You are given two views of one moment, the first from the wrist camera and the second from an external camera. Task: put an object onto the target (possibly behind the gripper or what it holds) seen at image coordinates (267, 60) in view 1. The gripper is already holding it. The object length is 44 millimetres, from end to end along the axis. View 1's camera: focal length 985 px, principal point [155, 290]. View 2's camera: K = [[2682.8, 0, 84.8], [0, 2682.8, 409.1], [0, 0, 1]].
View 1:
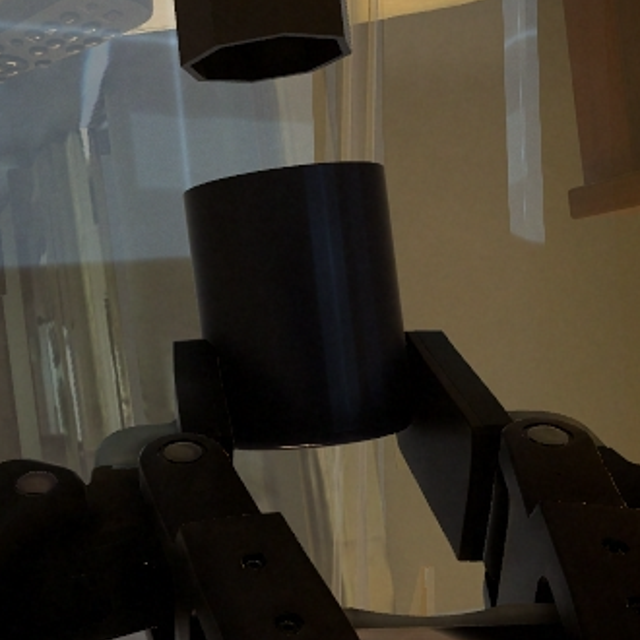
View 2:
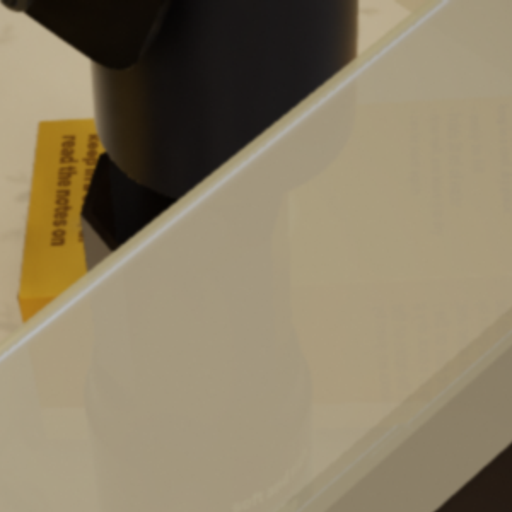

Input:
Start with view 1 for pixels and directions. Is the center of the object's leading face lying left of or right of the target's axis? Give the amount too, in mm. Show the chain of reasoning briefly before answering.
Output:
Leading end at [282, 181], target at [267, 60]
Gap along the axis ≈ 19.5 mm
Pushed straight on, it lands at [269, 70]
Its miss has a component of 1.7 px right
Scale that way ≈ 5.95 px/mm
Offset = 1.7 / 5.95 = 0.3 mm
Answer: Right, 0.3 mm

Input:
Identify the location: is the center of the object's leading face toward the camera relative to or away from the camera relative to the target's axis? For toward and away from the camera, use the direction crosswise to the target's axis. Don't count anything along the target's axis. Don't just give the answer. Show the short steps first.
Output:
View 1: leading end at [282, 181], target at [267, 60]
View 2: leading end at [224, 108], target at [183, 196]
Let g be the gap along the axis, d the offset away from view 1's camera, and s the offset to the right in view 1
s ≈ 0.3 mm
In view 1 it looks 20.5 mm out along the axis: 0.97 g + 0.26 d = 20.5
In view 2 it looks 6.2 mm across the axis (right is positive): 0.91 d + 0.42 s = 6.2
Solving: g = 19.3 mm, d = 6.7 mm
Answer: Away

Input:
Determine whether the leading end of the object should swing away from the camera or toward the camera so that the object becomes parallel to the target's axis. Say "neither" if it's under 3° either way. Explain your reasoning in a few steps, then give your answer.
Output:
If it were straight, the object would be seen about 82° from end-on
It's seen about 83° from end-on
Its tail end leans 83 - 82 = 1° away from the camera, so its leading end points toward the camera
Answer: neither
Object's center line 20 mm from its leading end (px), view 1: [296, 296]
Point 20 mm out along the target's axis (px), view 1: [280, 179]
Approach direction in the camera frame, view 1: [-0.10, -0.99, 0.04]
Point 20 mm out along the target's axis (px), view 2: [176, 94]
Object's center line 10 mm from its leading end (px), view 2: [223, 53]
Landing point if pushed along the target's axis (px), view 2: [229, 206]
